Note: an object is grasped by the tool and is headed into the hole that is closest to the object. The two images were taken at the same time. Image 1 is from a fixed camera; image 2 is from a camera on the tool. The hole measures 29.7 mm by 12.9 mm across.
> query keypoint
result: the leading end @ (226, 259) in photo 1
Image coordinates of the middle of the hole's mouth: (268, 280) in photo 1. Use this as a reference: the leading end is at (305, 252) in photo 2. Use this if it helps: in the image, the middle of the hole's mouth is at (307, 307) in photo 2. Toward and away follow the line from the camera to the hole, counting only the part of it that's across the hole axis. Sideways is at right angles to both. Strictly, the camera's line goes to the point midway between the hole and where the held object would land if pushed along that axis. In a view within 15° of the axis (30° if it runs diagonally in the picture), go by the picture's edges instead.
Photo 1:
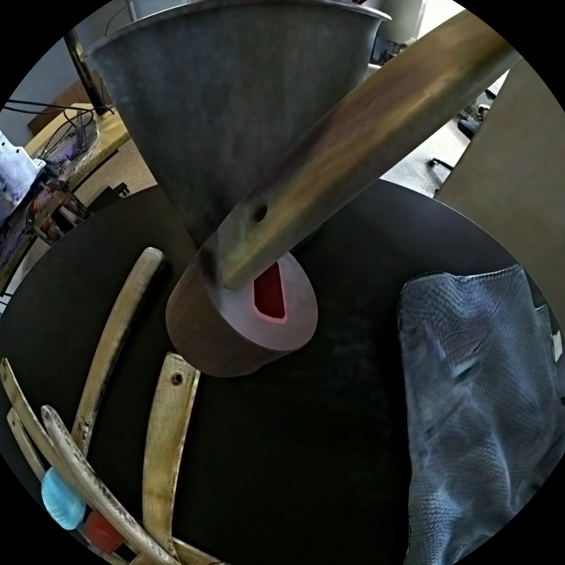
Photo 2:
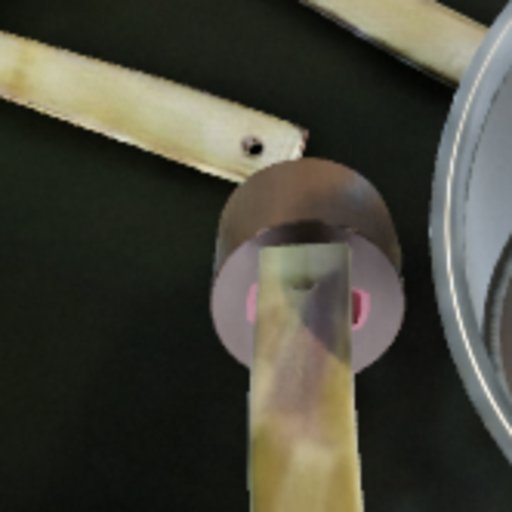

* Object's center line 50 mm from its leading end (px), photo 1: (356, 127)
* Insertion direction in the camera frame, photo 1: [-0.64, 0.50, 0.58]
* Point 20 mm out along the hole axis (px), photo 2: (309, 349)
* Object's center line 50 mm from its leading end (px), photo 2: (307, 365)
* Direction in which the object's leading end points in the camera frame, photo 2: [-0.03, -0.51, 0.86]
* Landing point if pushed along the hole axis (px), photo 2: (305, 243)
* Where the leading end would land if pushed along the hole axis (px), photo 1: (218, 268)
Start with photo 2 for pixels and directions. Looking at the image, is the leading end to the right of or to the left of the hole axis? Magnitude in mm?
Left, 0.2 mm
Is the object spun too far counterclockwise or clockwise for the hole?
Counterclockwise
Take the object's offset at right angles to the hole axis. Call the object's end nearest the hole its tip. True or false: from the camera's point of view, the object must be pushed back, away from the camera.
True
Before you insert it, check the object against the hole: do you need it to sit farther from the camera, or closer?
Farther
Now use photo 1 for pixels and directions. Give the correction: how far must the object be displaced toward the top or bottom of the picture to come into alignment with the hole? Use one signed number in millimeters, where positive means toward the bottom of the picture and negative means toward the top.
+14.8 mm
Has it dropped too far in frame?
No
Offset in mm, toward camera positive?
13.7 mm
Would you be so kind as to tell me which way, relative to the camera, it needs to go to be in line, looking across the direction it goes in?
Away from the camera
